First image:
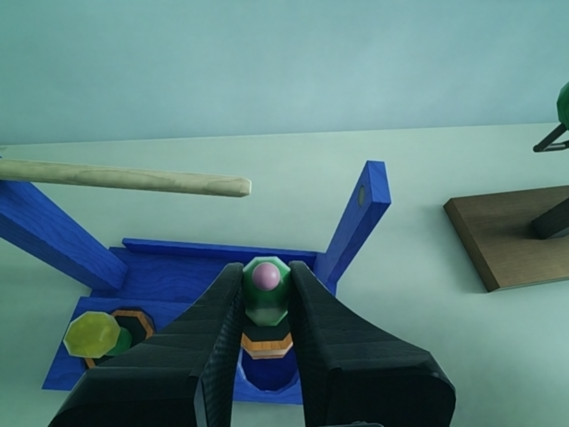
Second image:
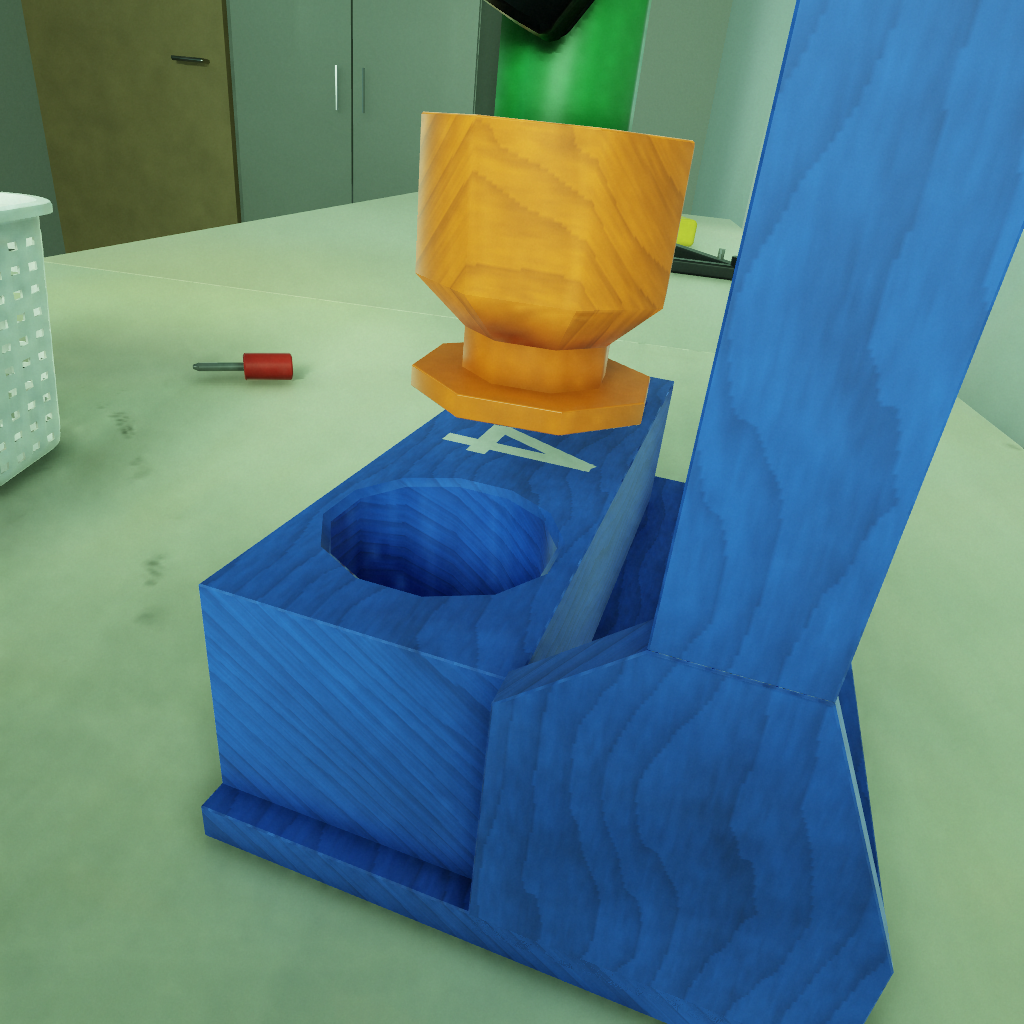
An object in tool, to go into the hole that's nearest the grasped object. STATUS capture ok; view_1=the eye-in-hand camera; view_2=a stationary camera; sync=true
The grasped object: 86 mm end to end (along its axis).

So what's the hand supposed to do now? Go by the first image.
Move the object 3.0 mm to the right and 14.1 mm toward the bottom of the picture. Then slide it straight in.
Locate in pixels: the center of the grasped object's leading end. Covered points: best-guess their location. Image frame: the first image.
[267, 321]
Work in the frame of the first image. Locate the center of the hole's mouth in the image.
[270, 352]
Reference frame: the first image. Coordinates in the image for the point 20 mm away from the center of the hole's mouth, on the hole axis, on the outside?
[271, 348]
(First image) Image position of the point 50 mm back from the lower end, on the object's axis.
[266, 299]
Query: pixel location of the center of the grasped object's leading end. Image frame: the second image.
[532, 391]
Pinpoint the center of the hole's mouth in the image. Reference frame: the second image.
[443, 528]
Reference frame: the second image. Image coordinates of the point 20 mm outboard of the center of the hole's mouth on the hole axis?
[449, 434]
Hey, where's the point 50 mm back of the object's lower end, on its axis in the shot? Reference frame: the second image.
[570, 67]
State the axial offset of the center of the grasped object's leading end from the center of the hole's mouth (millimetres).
30.0 mm
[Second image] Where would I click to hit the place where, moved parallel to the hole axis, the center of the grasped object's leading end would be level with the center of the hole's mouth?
[515, 537]
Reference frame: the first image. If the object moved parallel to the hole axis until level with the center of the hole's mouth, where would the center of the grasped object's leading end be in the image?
[267, 329]
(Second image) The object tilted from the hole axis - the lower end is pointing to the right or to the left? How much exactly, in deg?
0°
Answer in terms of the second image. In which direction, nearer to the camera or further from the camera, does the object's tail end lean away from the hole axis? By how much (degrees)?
Further, 1°
